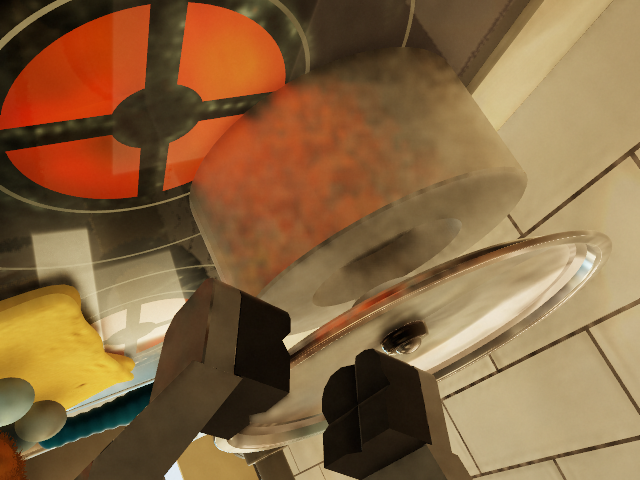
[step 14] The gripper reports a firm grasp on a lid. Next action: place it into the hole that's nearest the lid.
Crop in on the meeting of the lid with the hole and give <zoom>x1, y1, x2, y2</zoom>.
<zoom>180, 110, 550, 480</zoom>
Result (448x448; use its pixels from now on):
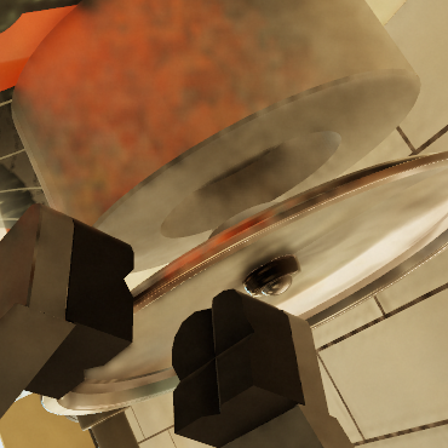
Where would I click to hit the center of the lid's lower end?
[245, 225]
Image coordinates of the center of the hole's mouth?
[251, 188]
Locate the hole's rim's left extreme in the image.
[163, 235]
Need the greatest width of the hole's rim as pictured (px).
204 px
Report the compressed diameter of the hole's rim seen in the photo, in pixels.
49 px
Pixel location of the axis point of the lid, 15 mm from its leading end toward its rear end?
[281, 293]
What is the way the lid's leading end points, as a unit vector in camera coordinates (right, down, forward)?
[-0.40, -0.80, 0.44]
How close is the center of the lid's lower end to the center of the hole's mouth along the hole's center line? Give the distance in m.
0.0068 m
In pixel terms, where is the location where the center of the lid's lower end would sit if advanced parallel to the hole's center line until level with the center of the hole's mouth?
[230, 196]
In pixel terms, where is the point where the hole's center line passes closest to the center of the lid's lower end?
[267, 217]
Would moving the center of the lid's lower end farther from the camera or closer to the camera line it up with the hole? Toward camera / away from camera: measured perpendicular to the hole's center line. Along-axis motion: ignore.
Farther
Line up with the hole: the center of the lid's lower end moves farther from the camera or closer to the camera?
Farther
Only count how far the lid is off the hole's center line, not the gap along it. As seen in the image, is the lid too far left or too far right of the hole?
Too far left
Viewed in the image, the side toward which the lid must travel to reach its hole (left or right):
Right
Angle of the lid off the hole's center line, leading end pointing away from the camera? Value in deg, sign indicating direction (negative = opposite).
+7
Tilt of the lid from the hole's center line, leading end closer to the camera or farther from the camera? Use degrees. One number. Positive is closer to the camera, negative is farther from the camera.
-7
